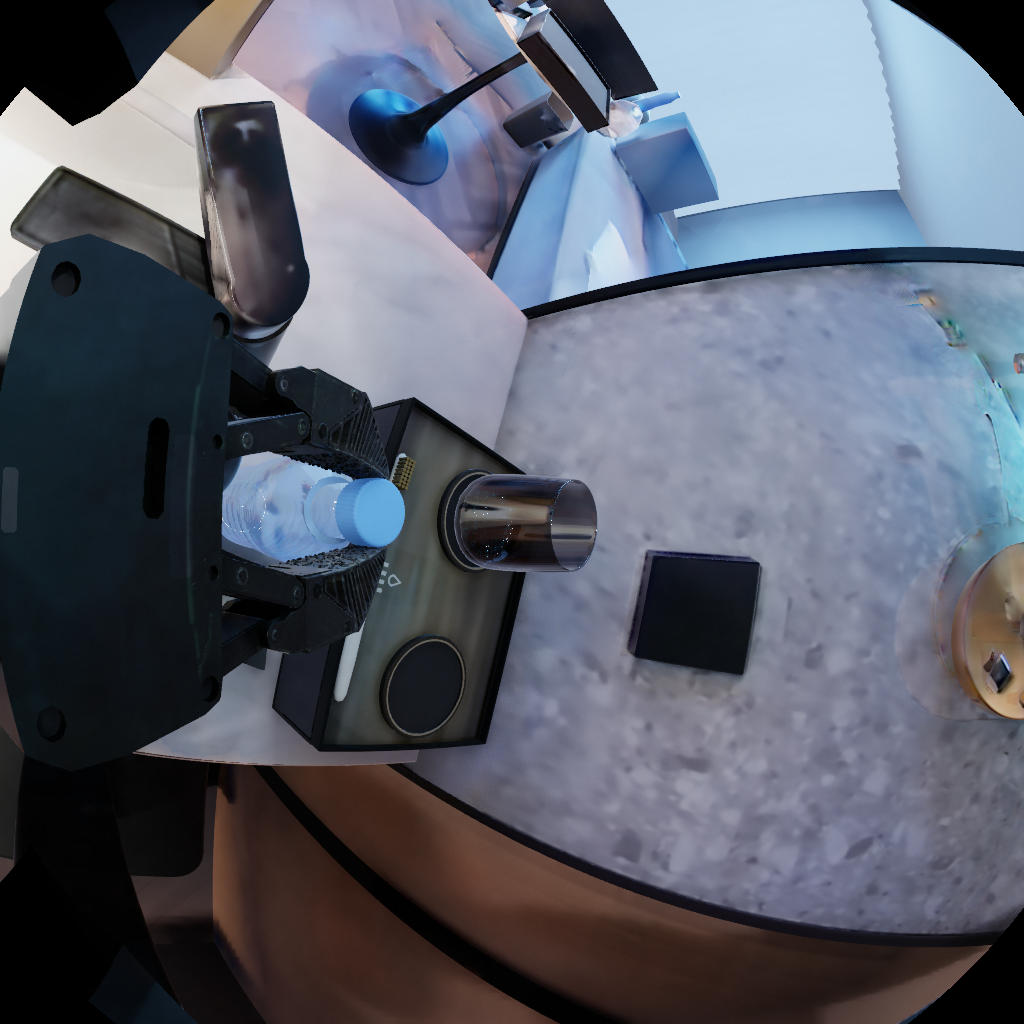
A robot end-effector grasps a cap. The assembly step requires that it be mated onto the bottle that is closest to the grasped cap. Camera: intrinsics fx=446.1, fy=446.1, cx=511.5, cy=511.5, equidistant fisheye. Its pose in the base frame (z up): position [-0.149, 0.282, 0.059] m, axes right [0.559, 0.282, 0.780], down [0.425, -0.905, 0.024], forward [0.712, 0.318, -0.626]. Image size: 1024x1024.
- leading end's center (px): (361, 512)
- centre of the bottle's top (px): (344, 510)
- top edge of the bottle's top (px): (346, 482)
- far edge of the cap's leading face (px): (386, 513)
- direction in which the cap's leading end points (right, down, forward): [-0.84, -0.01, 0.54]
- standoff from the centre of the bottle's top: 4 mm
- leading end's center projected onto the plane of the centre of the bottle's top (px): (357, 512)
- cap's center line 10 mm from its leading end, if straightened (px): (373, 512)
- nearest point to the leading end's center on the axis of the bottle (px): (348, 511)
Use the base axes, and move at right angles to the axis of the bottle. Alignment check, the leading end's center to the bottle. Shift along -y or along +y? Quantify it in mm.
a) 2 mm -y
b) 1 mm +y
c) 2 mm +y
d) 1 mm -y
a
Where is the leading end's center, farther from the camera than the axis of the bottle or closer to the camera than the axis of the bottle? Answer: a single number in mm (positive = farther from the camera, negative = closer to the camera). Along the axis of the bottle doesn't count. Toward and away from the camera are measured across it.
7
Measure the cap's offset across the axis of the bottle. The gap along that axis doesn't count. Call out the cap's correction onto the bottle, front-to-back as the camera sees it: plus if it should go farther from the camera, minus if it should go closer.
-7 mm
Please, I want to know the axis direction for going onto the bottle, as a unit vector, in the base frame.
[0.00, 0.00, -1.00]
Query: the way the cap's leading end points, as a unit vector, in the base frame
[-0.10, -0.06, -0.99]
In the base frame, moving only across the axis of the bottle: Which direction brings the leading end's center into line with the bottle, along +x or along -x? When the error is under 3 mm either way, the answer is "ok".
-x
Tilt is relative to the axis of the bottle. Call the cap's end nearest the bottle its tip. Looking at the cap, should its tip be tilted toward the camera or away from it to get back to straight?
away
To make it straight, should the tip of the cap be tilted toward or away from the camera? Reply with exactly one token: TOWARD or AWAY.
AWAY
